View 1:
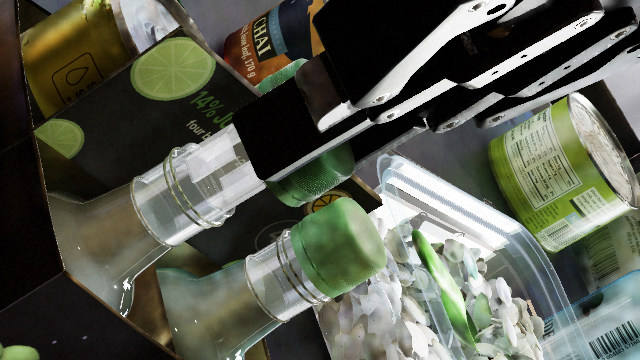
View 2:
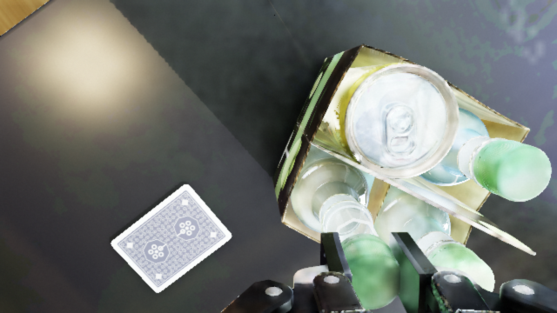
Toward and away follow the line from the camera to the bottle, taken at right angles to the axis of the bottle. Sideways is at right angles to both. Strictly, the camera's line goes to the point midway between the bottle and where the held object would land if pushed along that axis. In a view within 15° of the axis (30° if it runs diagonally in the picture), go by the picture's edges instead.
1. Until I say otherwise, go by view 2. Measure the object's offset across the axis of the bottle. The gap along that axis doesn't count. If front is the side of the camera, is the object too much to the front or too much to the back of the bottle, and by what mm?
Too much to the back, 7.0 mm.
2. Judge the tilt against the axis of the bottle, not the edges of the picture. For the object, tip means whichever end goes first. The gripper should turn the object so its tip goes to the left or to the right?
So the tip goes to the left.
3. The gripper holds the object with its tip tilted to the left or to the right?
The tip is tilted to the right.
